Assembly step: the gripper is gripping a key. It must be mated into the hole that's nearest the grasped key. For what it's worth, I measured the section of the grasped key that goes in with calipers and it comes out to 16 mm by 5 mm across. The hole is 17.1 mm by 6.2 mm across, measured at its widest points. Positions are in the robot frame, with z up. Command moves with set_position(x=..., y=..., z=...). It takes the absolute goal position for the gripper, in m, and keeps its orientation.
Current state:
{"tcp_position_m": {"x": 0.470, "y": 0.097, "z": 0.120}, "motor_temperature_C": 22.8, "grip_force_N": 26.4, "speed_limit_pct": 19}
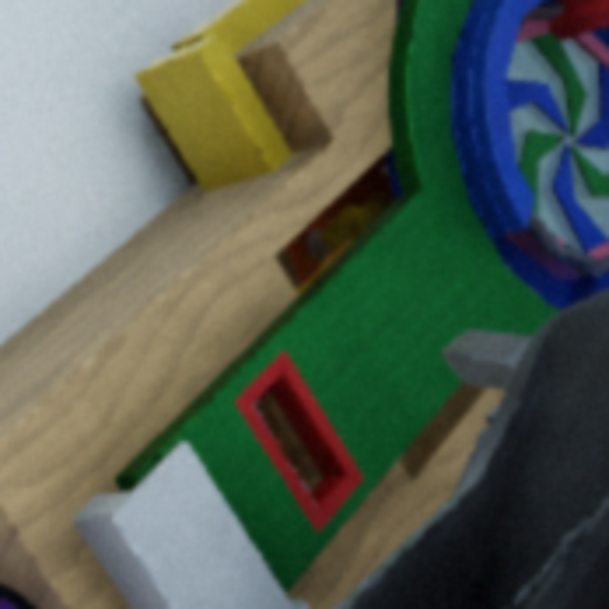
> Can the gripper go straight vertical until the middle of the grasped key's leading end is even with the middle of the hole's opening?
set_position(x=0.470, y=0.097, z=0.088)
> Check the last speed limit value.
19%
